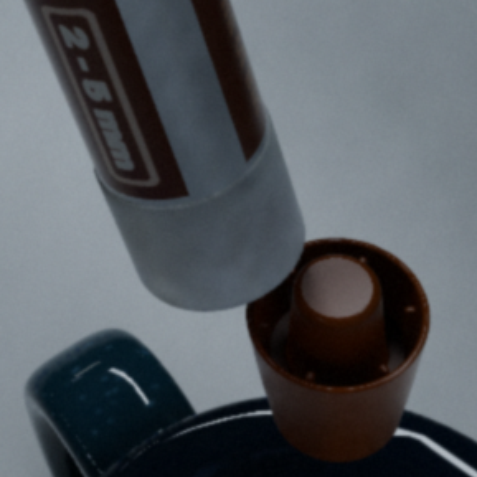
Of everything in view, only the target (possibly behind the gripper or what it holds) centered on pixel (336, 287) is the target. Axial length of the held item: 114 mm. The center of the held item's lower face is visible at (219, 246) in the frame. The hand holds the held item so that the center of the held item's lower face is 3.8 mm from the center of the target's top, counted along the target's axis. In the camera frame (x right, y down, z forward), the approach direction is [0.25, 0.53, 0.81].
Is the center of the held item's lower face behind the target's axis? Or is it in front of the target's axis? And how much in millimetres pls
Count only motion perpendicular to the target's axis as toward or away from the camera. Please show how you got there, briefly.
Leading end at (219, 246), target at (336, 287)
Gap along the axis ≈ 3.8 mm
Pushed straight on, it lands at (221, 264)
Its miss has a component of 27.2 px away from the viewer
Scale that way ≈ 8.3 px/mm
Offset = 27.2 / 8.3 = 3.3 mm
Answer: behind, 3.3 mm
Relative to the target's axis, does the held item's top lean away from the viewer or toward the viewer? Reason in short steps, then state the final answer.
Leading end at (219, 246)
30 mm back along its center line: (142, 39)
If it were straight, that would be at (201, 79)
The difference has a component of 50.8 px away from the viewer
At about 8.75 px/mm, that's 50.8 / 8.75 = 5.8 mm
Its top leans asin(5.8 / 30) = 11° that way, so its leading end points toward the viewer
Answer: away
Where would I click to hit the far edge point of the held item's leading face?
(221, 184)
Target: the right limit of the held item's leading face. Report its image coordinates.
(306, 232)
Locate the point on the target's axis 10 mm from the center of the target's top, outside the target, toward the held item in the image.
(337, 238)
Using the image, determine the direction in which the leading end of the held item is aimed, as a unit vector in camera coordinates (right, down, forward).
[0.40, 0.67, 0.63]
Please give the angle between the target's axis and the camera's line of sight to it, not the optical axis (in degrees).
29°
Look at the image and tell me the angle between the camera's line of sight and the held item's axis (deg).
43°
